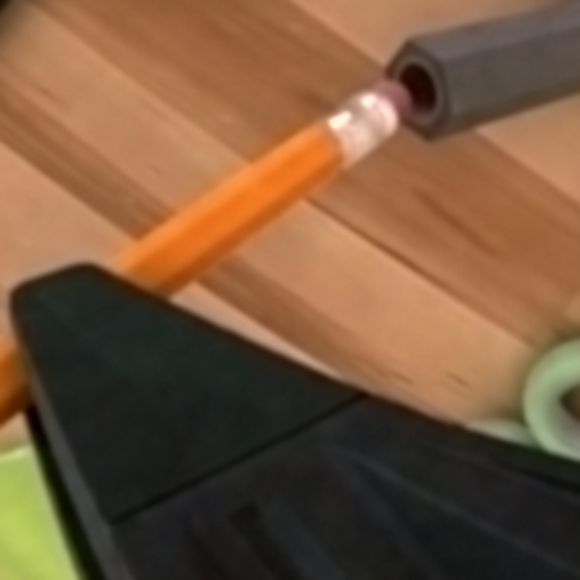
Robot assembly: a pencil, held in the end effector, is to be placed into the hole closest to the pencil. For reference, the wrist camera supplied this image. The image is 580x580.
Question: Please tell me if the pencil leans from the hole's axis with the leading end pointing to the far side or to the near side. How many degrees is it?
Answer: far side, 10°
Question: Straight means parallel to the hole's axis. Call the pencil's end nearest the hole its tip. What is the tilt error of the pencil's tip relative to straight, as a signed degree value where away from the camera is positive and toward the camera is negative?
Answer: +10°
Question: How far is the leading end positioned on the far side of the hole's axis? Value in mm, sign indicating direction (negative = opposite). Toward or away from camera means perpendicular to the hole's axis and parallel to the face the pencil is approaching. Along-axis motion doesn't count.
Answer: 0
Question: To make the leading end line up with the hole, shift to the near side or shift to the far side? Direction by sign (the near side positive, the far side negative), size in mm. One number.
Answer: 0
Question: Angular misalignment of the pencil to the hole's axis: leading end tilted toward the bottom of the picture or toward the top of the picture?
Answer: up
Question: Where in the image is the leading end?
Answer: (395,99)
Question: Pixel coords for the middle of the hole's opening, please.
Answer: (417,90)
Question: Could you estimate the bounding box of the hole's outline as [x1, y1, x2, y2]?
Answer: [398, 62, 437, 119]
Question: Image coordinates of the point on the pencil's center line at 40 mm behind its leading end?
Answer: (218,224)
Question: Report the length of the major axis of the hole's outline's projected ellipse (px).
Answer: 59 px
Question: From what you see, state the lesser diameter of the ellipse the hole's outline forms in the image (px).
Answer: 37 px
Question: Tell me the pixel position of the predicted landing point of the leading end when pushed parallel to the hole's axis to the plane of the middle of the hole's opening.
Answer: (418,93)
